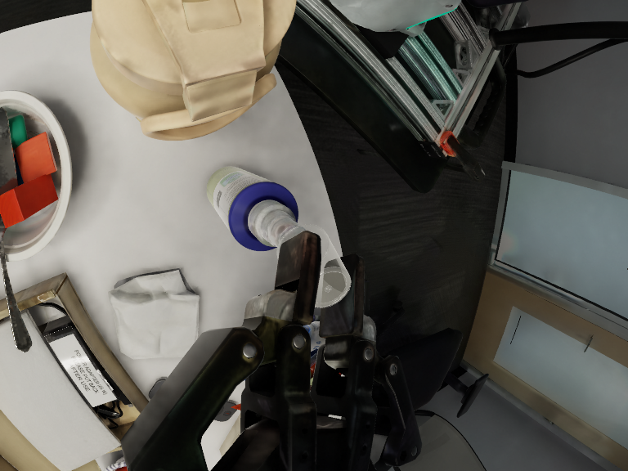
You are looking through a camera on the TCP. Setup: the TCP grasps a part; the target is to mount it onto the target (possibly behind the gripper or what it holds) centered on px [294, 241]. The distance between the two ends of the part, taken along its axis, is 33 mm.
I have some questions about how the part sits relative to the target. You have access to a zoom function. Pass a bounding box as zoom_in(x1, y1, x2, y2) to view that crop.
zoom_in(270, 200, 380, 310)
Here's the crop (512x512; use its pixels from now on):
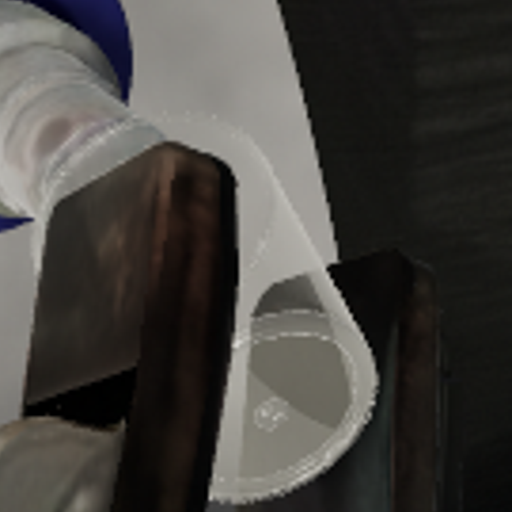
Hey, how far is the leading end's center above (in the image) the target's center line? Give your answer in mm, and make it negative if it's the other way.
1
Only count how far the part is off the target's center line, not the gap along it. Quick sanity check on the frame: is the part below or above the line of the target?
Above
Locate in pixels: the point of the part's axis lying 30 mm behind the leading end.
[261, 395]
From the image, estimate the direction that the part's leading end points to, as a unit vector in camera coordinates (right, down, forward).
[-0.34, -0.47, 0.81]
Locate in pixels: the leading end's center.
[156, 225]
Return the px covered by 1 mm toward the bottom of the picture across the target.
8.1
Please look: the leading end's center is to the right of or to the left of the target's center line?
left
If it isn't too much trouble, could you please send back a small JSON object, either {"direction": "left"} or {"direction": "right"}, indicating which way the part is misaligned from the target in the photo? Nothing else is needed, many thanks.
{"direction": "left"}
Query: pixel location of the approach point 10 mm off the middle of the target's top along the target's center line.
[149, 218]
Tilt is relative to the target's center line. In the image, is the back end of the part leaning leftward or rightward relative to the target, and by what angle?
Leftward, 6°
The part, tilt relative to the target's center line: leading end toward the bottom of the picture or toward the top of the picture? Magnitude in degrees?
up, 10°
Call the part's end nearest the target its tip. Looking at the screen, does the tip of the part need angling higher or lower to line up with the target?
Lower
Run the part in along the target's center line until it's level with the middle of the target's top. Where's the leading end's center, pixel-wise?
[100, 181]
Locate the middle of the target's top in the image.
[114, 190]
